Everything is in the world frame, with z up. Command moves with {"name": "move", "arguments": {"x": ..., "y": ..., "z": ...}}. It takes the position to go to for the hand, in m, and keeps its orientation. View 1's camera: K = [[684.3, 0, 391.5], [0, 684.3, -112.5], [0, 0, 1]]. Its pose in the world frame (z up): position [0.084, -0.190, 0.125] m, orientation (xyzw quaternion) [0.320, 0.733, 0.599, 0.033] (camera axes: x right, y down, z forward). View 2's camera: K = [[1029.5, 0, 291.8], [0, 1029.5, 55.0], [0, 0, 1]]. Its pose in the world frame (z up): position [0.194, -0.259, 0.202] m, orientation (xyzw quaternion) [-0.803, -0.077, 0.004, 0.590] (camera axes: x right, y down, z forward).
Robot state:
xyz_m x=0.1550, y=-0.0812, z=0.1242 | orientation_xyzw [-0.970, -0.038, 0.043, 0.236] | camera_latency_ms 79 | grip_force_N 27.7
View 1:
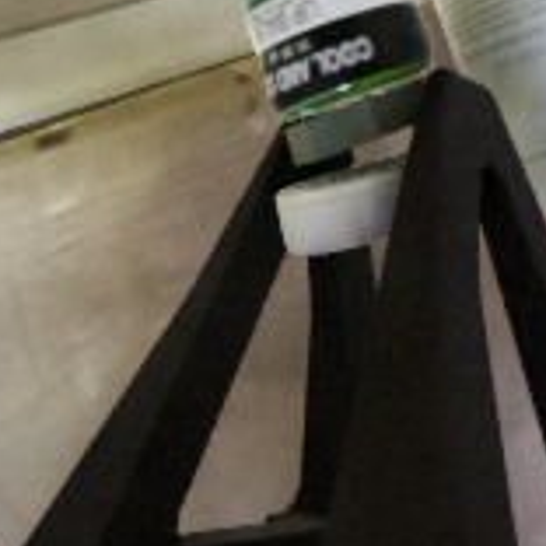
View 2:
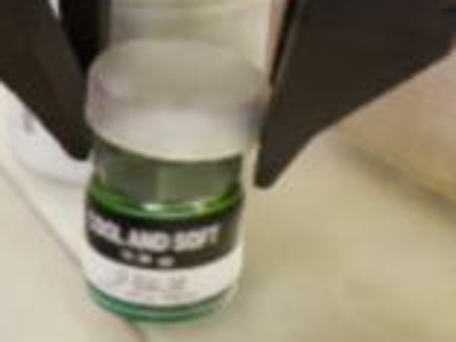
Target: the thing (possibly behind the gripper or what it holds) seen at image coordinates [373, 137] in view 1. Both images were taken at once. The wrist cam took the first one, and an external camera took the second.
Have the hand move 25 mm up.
{"name": "move", "arguments": {"x": 0.1550, "y": -0.0812, "z": 0.1492}}
